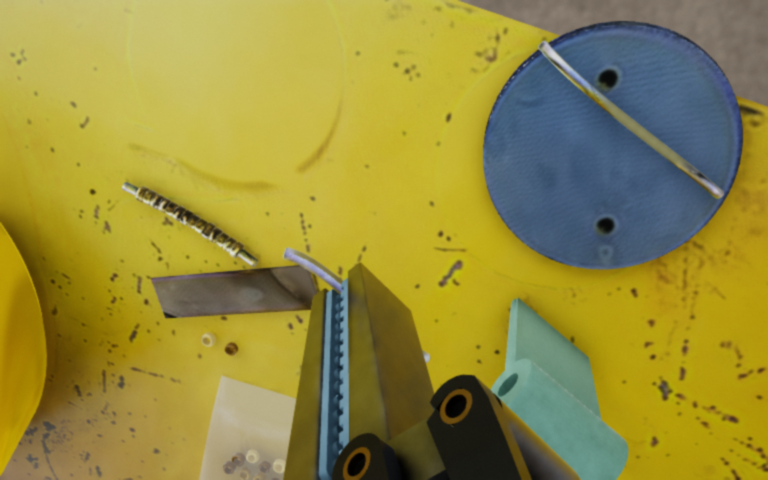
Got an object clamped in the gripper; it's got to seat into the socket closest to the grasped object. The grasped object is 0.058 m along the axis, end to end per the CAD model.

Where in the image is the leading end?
(427, 359)
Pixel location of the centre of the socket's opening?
(507, 384)
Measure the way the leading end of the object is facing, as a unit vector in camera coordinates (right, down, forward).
[0.67, 0.61, 0.43]
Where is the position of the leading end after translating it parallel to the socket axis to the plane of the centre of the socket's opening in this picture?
(488, 410)
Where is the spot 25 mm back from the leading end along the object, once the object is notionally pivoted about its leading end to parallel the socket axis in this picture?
(365, 308)
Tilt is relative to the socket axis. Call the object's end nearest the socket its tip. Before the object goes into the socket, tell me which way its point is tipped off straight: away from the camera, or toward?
Away
